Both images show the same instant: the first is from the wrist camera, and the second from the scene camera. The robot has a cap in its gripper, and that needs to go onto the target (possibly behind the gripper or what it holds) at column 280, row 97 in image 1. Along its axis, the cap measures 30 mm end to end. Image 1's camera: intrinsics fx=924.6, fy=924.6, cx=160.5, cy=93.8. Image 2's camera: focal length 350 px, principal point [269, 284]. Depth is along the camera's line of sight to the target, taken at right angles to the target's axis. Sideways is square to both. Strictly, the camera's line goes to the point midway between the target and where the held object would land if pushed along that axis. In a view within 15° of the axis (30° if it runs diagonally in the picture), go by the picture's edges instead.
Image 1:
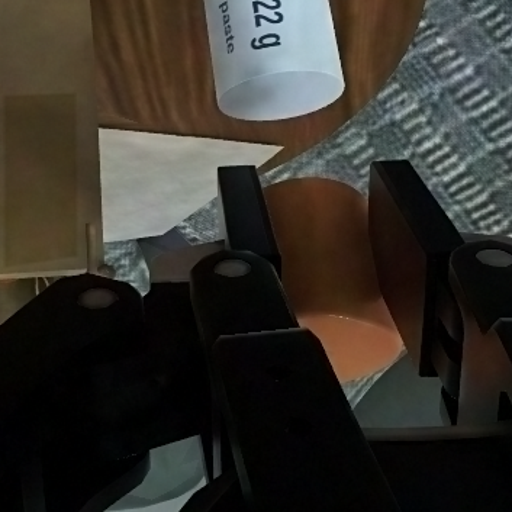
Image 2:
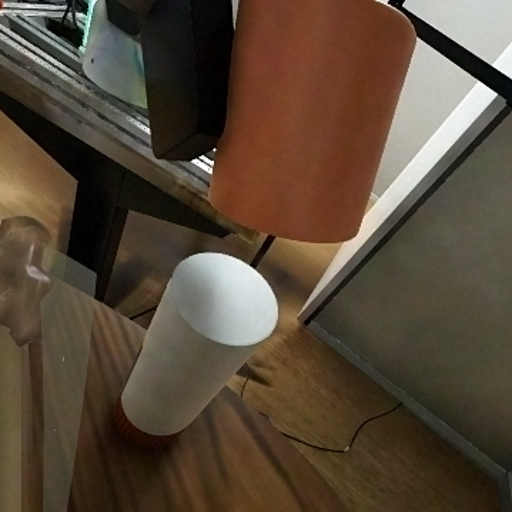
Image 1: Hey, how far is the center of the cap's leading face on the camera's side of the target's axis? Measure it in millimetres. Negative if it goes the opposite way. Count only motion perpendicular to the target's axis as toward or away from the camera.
-0.4

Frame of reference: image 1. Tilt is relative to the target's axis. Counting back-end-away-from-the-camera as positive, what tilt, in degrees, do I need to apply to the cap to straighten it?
23 degrees
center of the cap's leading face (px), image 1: [300, 220]
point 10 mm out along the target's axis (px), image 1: [287, 141]
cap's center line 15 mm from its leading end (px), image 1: [311, 284]
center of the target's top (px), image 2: [228, 295]
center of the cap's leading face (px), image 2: [284, 211]
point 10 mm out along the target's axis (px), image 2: [245, 268]
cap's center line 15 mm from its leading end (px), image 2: [305, 124]
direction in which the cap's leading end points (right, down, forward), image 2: [-0.22, 0.85, 0.47]
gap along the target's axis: 26.7 mm
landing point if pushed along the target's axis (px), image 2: [228, 296]
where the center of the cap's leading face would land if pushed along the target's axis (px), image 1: [280, 98]

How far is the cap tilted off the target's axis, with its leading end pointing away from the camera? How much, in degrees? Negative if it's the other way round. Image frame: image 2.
-13

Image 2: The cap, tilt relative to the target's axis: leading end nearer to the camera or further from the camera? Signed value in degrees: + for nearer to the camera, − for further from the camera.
13
